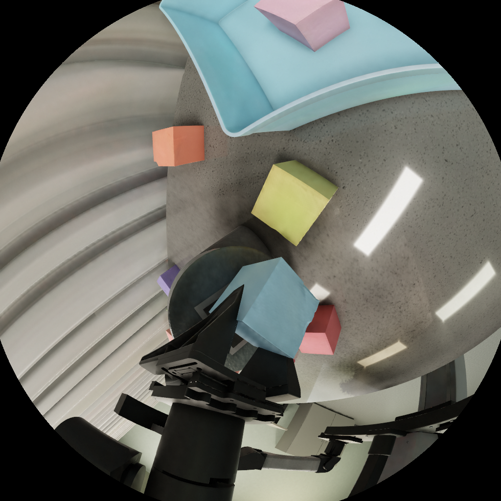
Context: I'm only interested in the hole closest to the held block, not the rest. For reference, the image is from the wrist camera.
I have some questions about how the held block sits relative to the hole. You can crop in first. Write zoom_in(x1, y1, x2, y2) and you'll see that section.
zoom_in(160, 190, 340, 370)
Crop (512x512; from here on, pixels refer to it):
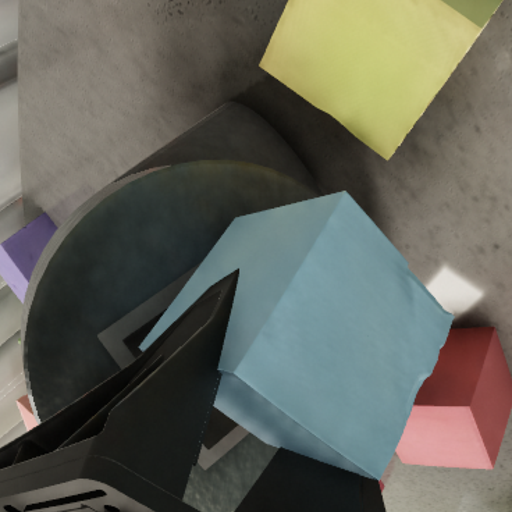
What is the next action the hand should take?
Swing the held block's tail end 7° to the left and 10° toward the bottom of the picture, pivoting on its leading end. Roll it 14° clockwise, as seen from its tail end. Shift the held block 1 mm to the right and 16 mm toward the bottom of the picture. Then slide it straight in.
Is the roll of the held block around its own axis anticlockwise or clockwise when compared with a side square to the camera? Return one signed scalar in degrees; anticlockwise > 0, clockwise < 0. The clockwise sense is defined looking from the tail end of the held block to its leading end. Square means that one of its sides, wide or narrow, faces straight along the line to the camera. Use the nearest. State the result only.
-31
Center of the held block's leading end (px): (249, 333)
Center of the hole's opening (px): (224, 355)
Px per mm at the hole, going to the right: 2.2
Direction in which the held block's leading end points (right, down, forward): [-0.56, 0.20, 0.80]
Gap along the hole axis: 25 mm
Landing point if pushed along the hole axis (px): (221, 318)
